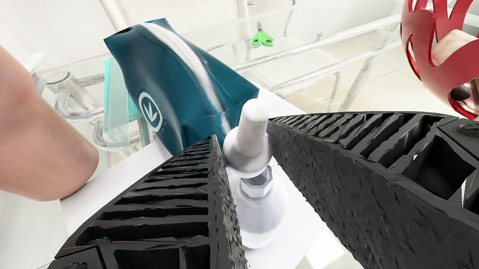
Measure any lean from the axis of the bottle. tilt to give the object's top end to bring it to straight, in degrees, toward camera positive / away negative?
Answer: -16°
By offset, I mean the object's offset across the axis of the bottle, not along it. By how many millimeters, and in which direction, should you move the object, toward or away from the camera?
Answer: 5.7 mm toward the camera
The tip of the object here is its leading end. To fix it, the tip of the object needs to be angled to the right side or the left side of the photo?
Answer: It needs to be angled to the right side.
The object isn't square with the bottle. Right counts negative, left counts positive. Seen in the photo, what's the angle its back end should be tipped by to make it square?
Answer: 5°
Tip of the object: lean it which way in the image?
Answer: Right
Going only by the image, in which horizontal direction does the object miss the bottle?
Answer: Leftward
